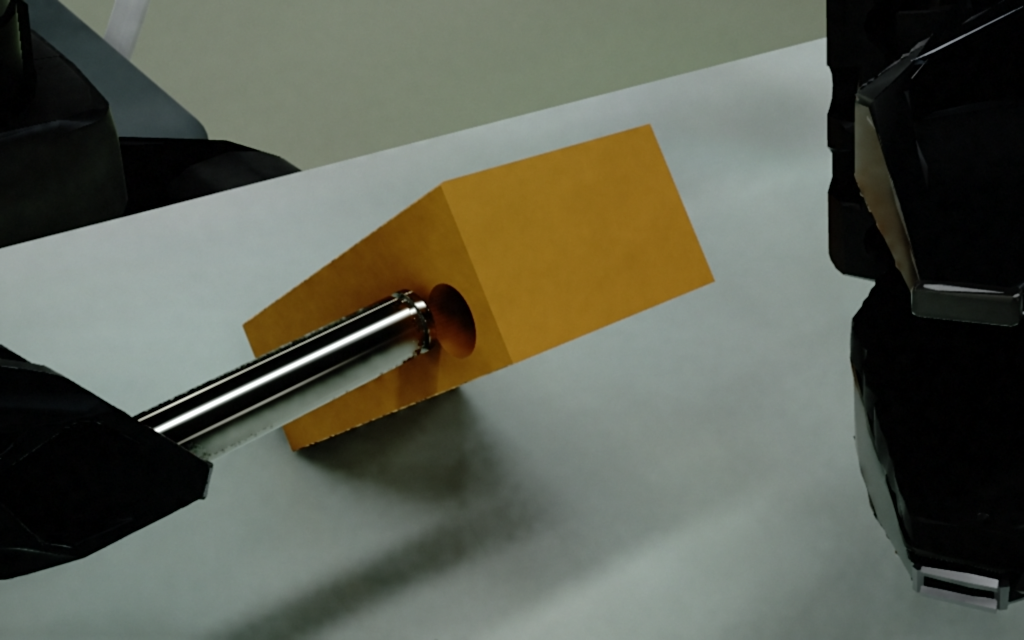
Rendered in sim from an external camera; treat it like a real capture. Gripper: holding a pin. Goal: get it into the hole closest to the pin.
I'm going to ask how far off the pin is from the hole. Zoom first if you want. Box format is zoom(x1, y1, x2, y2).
zoom(130, 170, 490, 530)
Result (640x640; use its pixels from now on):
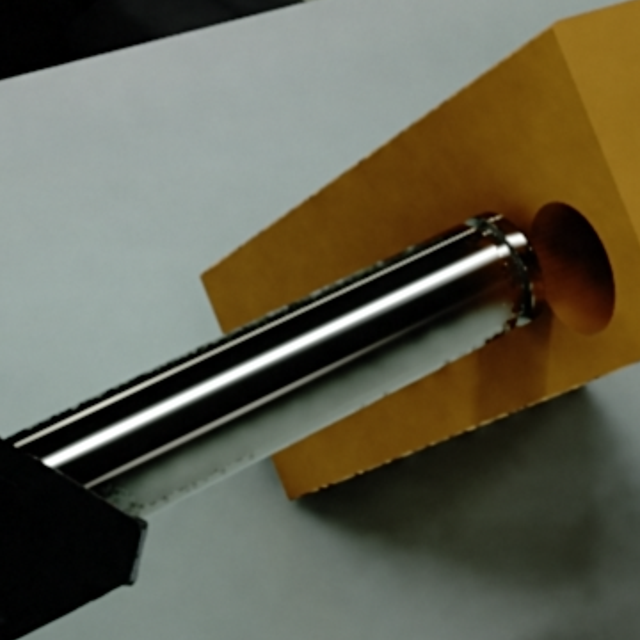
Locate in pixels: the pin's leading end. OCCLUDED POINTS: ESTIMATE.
(512, 264)
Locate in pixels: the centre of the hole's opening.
(571, 269)
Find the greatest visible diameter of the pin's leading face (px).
118 px
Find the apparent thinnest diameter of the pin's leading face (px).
56 px
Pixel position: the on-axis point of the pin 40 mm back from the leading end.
(166, 434)
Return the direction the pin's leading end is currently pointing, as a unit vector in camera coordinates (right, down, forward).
[0.75, -0.39, 0.53]
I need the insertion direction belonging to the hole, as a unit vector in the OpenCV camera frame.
[0.77, -0.29, 0.57]
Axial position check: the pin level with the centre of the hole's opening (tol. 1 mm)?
yes
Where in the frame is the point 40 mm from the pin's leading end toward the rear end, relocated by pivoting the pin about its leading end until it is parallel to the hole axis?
(154, 392)
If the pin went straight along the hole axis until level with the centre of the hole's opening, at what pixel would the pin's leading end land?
(518, 261)
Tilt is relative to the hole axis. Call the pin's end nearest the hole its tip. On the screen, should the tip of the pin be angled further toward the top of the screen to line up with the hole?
No
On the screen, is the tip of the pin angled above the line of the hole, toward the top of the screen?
Yes
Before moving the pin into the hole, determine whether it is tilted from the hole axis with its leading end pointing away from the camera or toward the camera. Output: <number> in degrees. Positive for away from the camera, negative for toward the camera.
-2
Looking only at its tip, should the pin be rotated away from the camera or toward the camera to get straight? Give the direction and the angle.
Away from the camera, 2°
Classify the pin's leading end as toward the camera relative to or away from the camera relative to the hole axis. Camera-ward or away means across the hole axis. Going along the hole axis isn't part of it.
away
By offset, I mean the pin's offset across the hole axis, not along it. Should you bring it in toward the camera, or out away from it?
In toward the camera
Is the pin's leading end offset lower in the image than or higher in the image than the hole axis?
higher
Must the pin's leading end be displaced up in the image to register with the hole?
no
